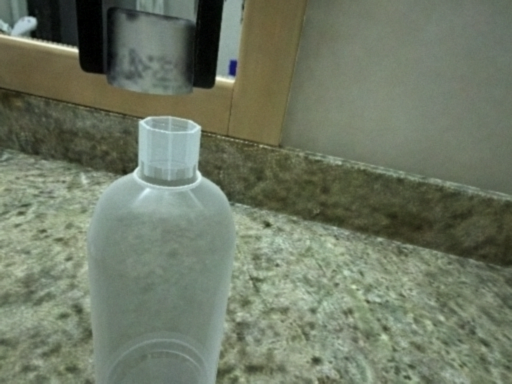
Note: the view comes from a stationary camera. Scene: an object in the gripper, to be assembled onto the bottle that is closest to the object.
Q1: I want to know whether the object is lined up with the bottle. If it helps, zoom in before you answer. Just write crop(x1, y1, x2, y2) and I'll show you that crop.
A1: crop(50, 0, 250, 200)
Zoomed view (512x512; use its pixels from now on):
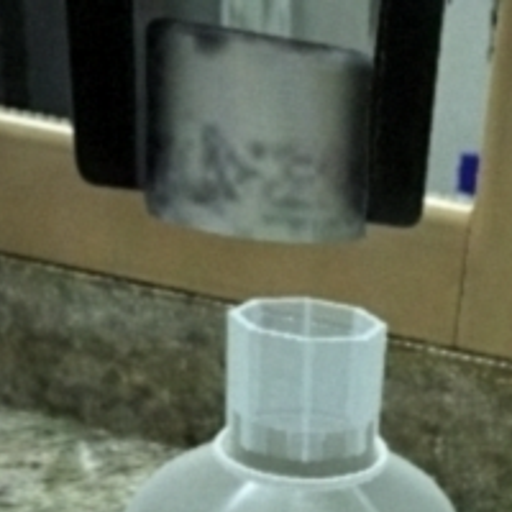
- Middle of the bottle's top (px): (309, 317)
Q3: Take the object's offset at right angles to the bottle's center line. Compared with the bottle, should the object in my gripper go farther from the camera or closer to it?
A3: It should go farther from the camera.
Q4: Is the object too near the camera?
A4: Yes
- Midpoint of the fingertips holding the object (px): (259, 195)
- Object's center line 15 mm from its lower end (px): (263, 97)
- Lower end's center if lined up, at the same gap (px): (314, 215)
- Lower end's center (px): (260, 219)
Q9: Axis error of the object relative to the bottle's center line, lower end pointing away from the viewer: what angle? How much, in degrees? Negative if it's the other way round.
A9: -1.3
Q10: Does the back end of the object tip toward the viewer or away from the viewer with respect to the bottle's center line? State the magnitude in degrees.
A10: 1.3° away
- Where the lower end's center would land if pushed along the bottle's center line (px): (257, 327)
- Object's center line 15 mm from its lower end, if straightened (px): (263, 98)
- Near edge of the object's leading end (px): (255, 239)
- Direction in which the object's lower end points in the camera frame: [-0.16, 0.90, 0.41]
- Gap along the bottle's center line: 15.0 mm
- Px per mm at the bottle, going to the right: 6.9
